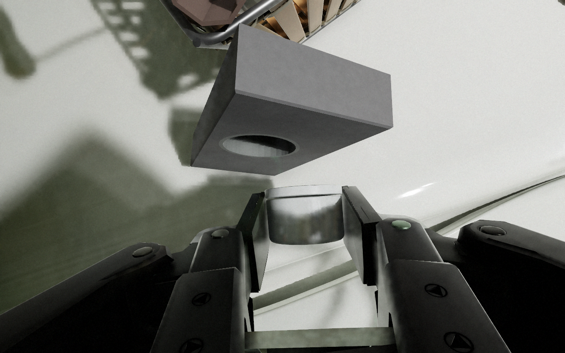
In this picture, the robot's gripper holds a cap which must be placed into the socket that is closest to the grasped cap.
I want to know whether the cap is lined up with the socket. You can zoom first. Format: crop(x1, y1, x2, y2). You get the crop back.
crop(170, 40, 430, 300)
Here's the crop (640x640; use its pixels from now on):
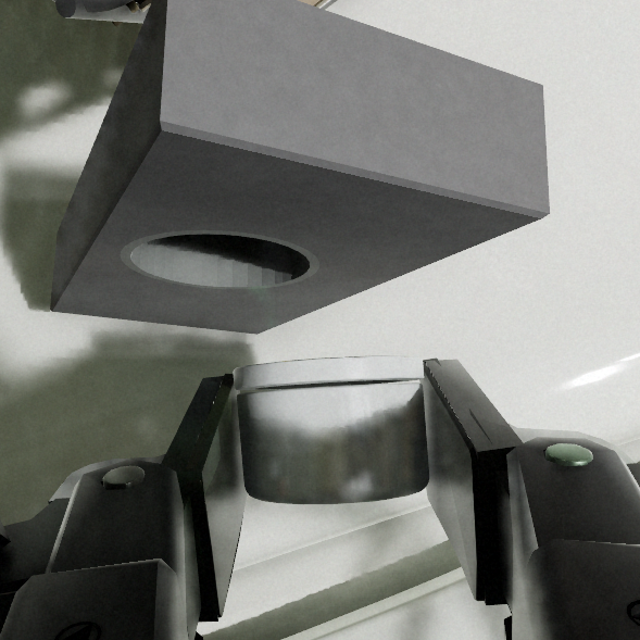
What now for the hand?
Tilt the cap's tail end 5 degrees left and 5 degrees towards the camera, pivoting on its leading end. Shift the cap 19 mm left and 8 mm away from the camera. Then guide it straight in.
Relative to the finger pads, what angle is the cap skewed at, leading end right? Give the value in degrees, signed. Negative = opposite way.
0
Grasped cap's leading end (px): (326, 364)
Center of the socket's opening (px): (220, 264)
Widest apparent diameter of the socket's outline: 179 px
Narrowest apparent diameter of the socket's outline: 52 px
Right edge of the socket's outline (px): (310, 266)
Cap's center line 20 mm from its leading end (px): (334, 488)
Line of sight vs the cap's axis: 87 degrees
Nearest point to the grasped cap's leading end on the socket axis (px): (216, 367)
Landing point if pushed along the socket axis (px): (328, 253)
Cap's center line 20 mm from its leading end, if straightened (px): (325, 489)
